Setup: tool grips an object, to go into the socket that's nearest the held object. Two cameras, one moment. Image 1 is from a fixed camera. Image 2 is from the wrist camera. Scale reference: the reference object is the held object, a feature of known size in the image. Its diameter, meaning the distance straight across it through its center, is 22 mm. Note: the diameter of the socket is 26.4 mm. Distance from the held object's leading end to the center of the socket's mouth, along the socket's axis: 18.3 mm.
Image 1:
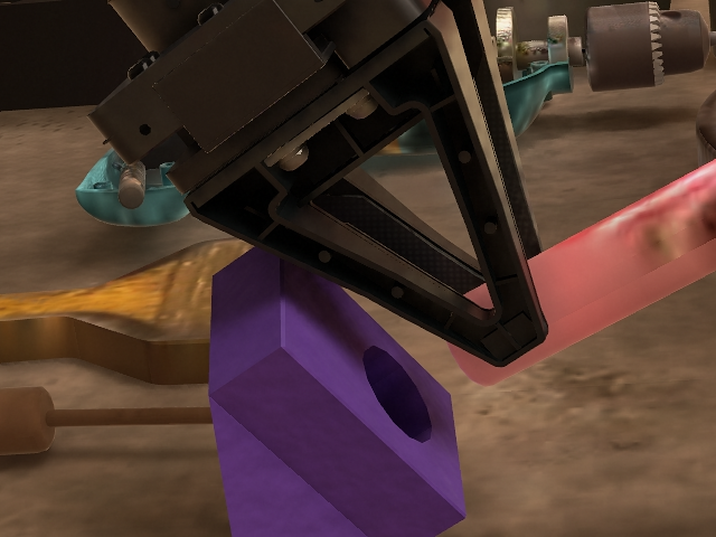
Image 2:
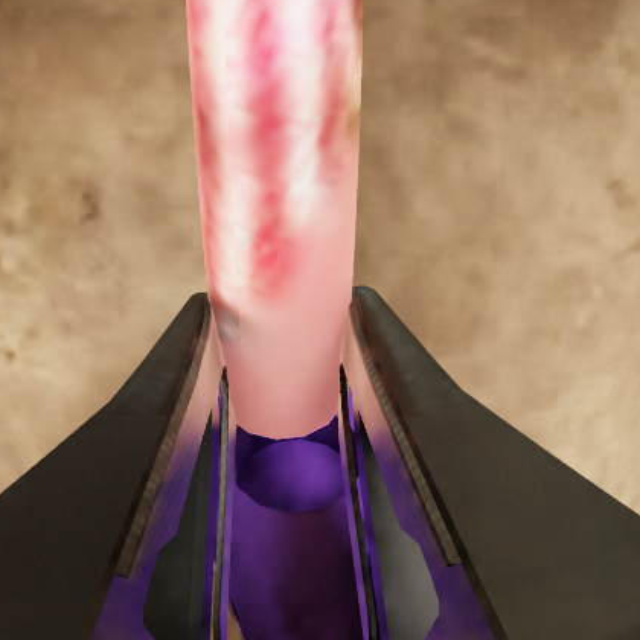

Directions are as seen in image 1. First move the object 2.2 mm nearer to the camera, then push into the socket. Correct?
No. Tilt the object's back end 5° toward the top of the picture, pivoting on its leading end. Then make that move, and push it straight in.
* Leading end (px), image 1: [461, 349]
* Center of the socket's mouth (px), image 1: [397, 393]
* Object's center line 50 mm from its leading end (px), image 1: [650, 249]
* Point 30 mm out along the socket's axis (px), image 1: [501, 327]
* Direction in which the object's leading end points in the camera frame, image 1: [-0.82, 0.46, 0.33]
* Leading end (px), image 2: [282, 400]
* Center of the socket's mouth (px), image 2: [296, 455]
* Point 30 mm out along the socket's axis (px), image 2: [294, 355]
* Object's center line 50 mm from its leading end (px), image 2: [277, 136]
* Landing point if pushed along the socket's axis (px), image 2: [284, 456]
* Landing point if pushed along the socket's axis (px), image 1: [398, 389]

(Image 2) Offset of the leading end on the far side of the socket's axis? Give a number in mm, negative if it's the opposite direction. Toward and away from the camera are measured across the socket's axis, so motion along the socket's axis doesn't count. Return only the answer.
-0.1
